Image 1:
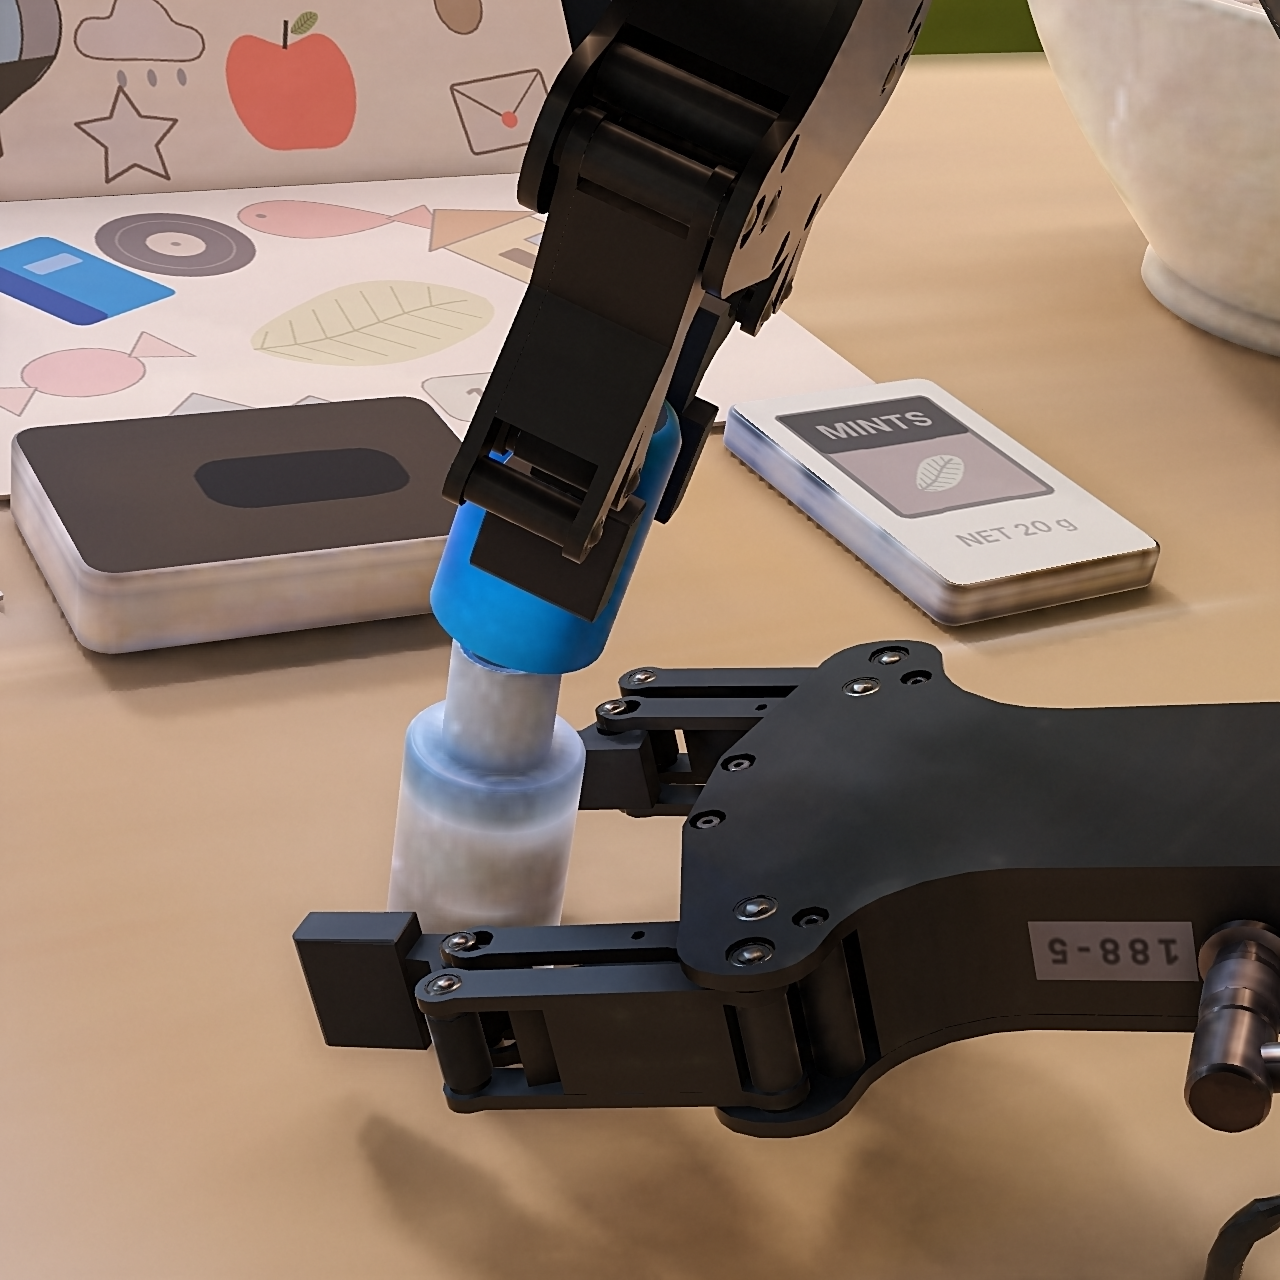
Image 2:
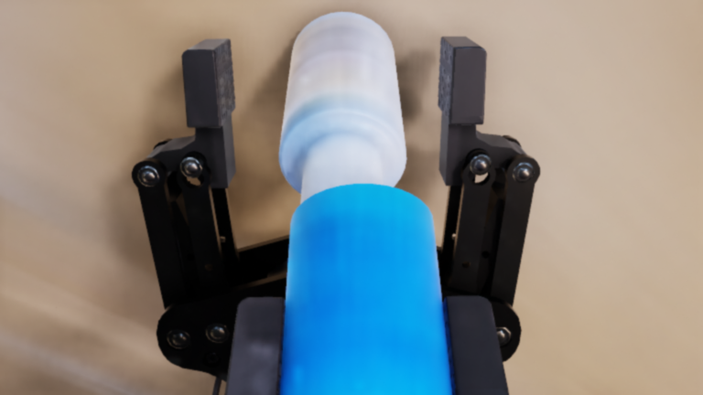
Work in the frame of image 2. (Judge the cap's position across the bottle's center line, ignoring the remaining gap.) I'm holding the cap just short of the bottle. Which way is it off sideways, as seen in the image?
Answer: Right.
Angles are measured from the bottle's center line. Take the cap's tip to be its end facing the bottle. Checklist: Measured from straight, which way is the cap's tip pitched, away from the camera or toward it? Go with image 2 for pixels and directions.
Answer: The tip is pitched 10° toward the camera.
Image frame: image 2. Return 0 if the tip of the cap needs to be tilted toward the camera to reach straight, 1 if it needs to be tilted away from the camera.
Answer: 1
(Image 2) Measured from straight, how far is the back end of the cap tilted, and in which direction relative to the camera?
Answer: 10°, away from the camera
